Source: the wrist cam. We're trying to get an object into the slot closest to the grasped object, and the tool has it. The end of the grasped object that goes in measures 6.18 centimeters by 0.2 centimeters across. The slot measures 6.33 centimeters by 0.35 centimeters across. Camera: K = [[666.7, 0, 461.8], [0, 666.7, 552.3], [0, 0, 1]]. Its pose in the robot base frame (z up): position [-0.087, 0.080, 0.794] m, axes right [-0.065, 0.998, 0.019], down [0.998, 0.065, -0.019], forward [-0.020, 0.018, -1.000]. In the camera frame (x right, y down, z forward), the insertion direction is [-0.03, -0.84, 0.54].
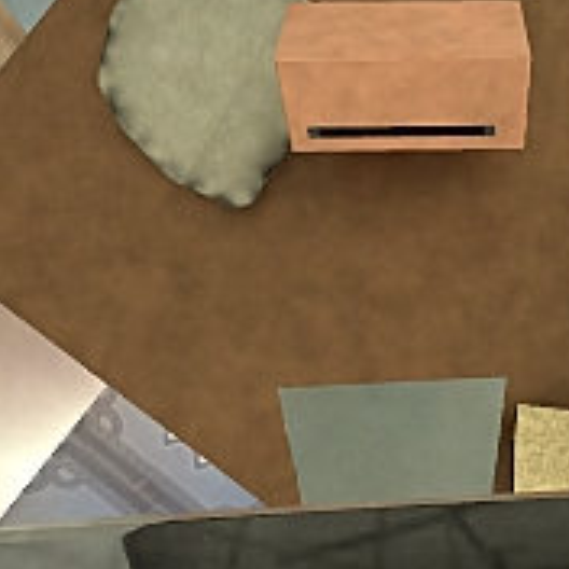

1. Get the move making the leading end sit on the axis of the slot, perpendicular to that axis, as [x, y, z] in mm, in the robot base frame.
[-0.3, 0.3, 0.5]
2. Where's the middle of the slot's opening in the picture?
(402, 131)
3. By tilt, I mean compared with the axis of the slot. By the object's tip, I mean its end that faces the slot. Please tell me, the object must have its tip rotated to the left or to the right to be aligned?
To the right.
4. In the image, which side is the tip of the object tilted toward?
Left
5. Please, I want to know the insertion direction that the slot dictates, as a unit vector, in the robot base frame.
[-0.85, -0.08, -0.53]
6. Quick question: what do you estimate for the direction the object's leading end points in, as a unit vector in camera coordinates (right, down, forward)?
[-0.09, -0.87, 0.49]
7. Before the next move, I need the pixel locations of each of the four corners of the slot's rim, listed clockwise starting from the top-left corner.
(318, 127), (484, 126), (484, 135), (319, 137)
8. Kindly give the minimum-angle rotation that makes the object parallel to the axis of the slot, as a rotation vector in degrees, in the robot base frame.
[2, -3, -3]
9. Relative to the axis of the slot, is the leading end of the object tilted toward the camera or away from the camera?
Toward
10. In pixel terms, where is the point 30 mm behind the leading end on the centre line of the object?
(397, 473)
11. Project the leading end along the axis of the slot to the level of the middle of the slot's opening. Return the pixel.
(401, 133)
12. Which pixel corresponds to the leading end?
(393, 384)
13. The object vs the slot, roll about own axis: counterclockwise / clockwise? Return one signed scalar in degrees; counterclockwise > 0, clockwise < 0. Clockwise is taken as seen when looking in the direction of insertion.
0
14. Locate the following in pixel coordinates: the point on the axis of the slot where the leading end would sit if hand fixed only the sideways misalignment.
(394, 382)
